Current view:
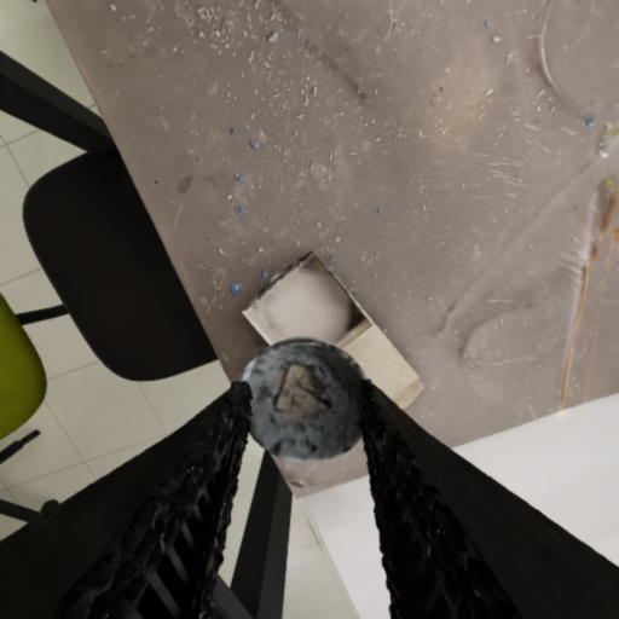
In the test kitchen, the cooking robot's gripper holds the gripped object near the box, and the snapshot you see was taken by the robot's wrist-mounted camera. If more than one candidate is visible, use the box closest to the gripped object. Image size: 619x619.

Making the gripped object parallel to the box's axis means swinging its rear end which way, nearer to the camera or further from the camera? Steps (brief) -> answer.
Leading end at (304, 389)
10 mm back along its center line: (303, 400)
If it were straight, that would be at (303, 402)
The difference has a component of 2.2 px nearer to the camera
At about 2.3 px/mm, that's 2.2 / 2.3 = 1.0 mm
Its rear end leans asin(1.0 / 10) = 6° that way, so its leading end points further from the camera
=> Further
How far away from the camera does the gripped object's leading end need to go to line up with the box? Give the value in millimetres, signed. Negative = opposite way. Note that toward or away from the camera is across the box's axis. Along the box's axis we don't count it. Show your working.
Leading end at (304, 389), box at (308, 319)
Gap along the axis ≈ 33.6 mm
Pushed straight in, it lands at (306, 358)
Its miss has a component of 39.7 px further from the camera
Scale that way ≈ 1.71 px/mm
Offset = 39.7 / 1.71 = 23.2 mm
=> -23.2
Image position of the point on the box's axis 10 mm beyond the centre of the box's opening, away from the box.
(308, 323)
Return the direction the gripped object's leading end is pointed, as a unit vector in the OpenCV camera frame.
[0.01, -0.10, 0.99]
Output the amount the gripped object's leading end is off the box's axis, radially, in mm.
23.2
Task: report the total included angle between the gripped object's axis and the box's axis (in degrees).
5
